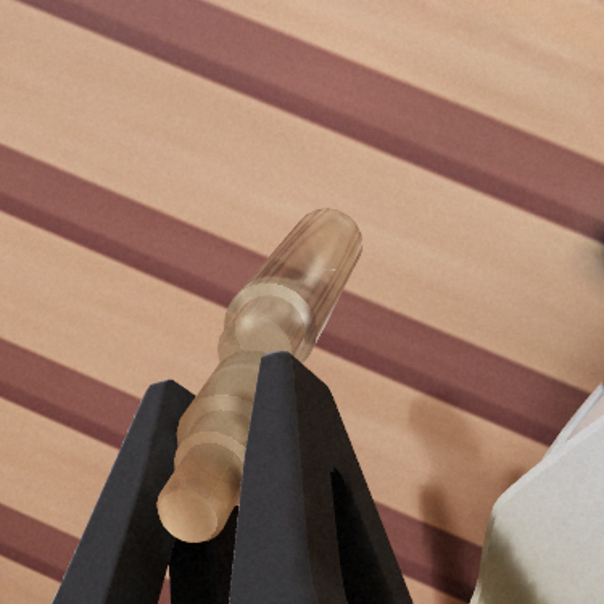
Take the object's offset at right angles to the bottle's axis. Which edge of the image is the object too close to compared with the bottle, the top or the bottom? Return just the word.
bottom
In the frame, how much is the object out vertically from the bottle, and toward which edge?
5.0 mm, toward the bottom edge
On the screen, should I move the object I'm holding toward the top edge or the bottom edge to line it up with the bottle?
top
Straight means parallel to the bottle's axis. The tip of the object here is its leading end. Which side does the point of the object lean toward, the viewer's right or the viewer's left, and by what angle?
The viewer's right, 3°
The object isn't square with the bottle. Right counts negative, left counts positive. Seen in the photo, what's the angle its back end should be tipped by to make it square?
-3°
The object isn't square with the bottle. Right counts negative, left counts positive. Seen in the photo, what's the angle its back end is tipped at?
3°
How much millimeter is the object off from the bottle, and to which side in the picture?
1.3 mm to the right
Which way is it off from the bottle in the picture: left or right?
Right
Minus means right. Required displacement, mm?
1.3 mm
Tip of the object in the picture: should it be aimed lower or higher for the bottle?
lower
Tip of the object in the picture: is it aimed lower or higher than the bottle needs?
higher
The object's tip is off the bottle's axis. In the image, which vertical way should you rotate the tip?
Down
